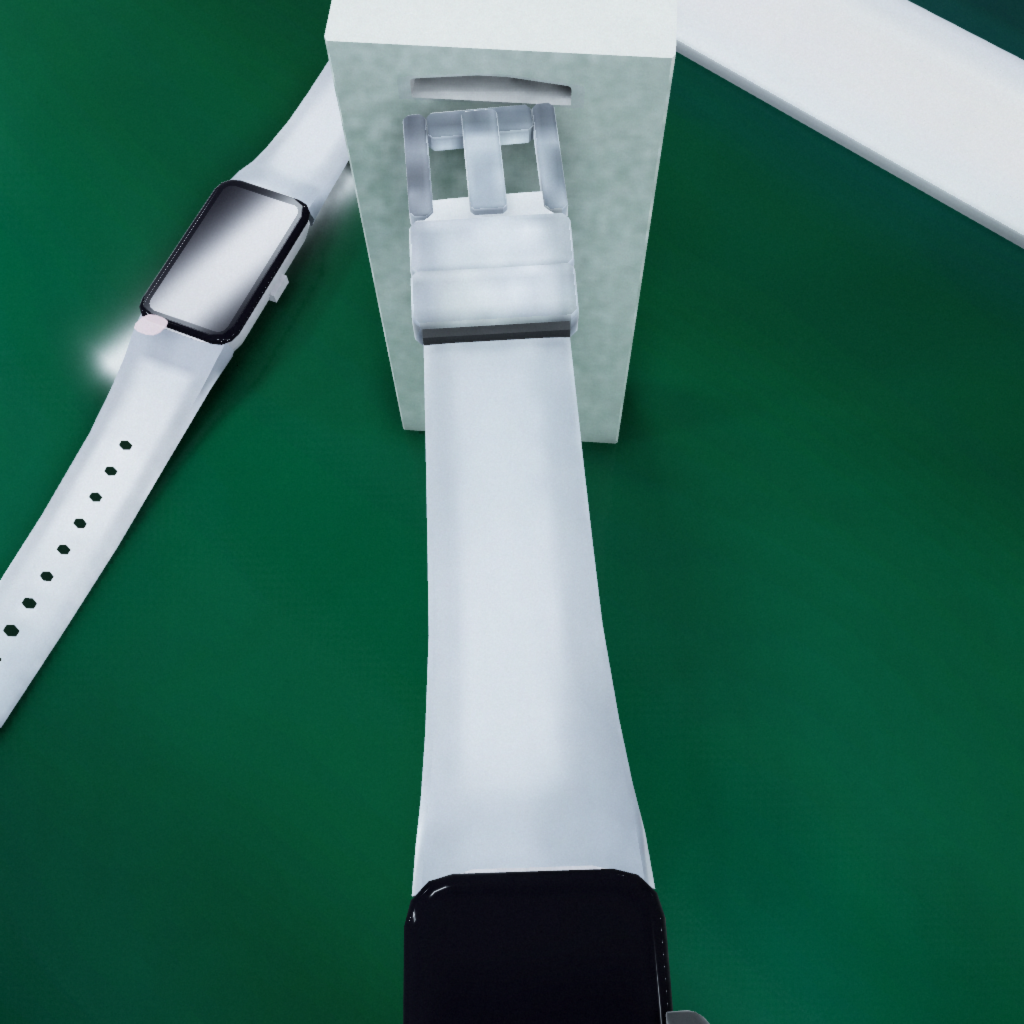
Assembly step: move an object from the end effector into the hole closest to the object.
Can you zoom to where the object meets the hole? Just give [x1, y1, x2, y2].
[230, 60, 850, 680]
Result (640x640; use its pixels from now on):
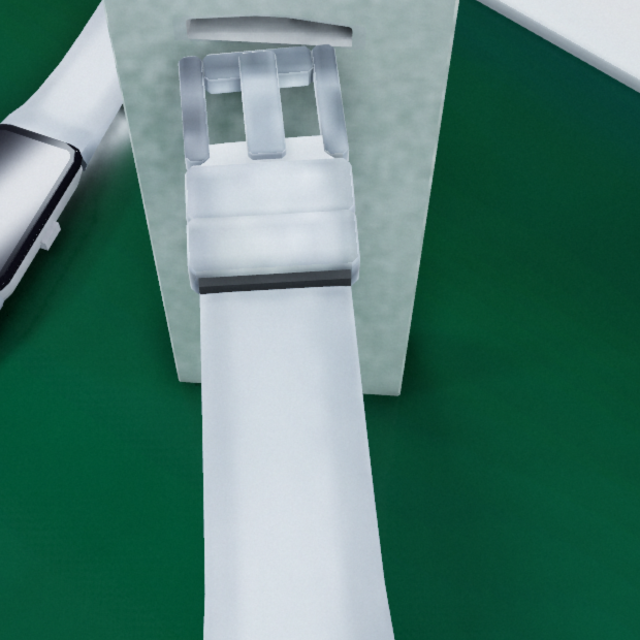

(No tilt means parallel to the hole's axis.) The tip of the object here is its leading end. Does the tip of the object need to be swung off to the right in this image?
Yes.

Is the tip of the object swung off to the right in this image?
No.

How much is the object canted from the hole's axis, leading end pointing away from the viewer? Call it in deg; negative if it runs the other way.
0

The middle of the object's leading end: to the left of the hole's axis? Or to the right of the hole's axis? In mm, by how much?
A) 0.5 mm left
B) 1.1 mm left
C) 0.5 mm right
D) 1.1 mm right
B

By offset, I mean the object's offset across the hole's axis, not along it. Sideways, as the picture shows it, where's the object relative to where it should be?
Too far left
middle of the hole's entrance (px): (269, 29)
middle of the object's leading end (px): (258, 51)
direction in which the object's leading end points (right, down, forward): [-0.05, -0.91, 0.40]
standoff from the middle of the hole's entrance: 3.8 mm
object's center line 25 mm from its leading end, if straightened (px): (239, 206)
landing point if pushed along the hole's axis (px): (260, 29)
